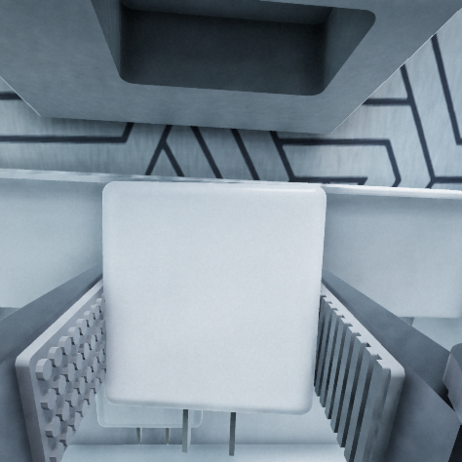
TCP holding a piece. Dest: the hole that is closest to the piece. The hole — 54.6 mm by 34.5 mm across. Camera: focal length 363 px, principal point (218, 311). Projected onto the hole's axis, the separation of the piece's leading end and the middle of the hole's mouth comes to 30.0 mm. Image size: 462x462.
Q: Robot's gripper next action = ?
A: Roll the piece 8° clockwise, as seen from its rear end. Move the piece 1.9 mm to the right and 4.4 mm nearer to the camera. Then push it straight in.
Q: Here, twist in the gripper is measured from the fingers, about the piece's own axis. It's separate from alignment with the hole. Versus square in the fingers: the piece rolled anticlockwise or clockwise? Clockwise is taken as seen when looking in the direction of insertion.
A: anticlockwise
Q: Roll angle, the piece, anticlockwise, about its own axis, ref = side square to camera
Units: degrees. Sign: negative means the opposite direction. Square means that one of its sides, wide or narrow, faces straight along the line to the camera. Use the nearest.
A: 5
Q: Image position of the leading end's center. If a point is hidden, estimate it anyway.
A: (216, 192)
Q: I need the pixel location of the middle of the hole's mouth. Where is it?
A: (229, 53)
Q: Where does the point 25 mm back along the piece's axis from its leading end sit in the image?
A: (213, 292)
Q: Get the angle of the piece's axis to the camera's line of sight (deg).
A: 79
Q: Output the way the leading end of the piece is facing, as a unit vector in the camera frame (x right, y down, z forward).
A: [0.03, -0.99, -0.13]
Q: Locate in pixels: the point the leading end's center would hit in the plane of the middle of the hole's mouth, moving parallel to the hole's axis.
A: (220, 64)
